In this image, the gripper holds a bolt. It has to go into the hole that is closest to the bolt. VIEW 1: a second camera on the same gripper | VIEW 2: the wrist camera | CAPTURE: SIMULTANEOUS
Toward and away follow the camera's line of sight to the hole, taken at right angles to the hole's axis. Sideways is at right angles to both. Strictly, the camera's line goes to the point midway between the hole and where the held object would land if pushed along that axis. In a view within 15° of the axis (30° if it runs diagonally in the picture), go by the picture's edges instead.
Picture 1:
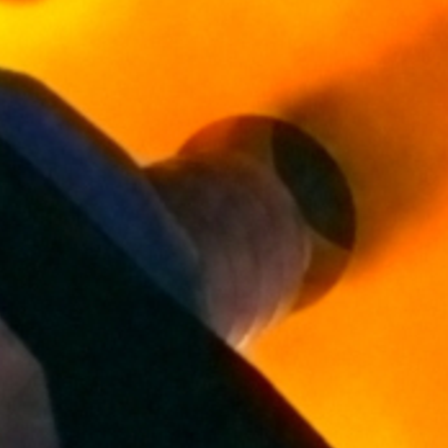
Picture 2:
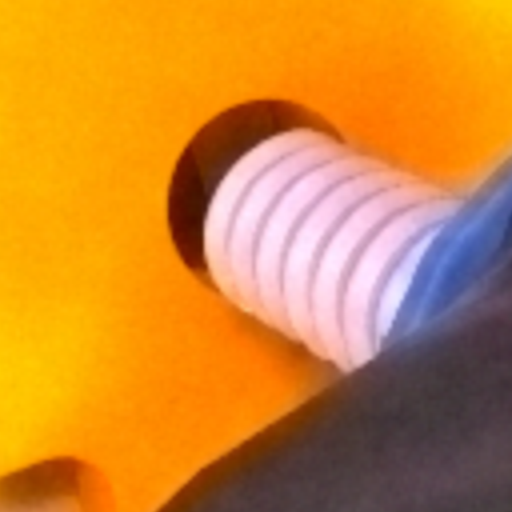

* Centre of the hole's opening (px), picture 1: (256, 215)
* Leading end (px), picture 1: (232, 229)
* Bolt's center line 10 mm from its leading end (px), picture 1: (175, 253)
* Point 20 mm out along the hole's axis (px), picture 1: (126, 283)
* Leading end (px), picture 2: (280, 209)
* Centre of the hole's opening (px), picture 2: (265, 200)
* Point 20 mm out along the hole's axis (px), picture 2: (380, 264)
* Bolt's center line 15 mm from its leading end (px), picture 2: (384, 263)
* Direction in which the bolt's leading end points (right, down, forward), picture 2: [-0.44, -0.10, 0.89]
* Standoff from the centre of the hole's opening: 4 mm
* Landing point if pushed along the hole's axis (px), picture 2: (261, 198)
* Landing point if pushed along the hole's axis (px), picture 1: (254, 218)
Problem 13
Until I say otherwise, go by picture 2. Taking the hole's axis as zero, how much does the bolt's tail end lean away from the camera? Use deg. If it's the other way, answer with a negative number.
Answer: 5
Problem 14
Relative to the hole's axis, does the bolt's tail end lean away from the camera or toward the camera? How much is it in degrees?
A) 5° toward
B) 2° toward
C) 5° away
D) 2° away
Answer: C
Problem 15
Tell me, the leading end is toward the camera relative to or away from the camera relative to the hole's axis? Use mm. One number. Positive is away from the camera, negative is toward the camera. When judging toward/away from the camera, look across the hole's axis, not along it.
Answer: 0
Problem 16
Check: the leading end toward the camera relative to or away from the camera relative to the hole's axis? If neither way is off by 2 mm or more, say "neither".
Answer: neither
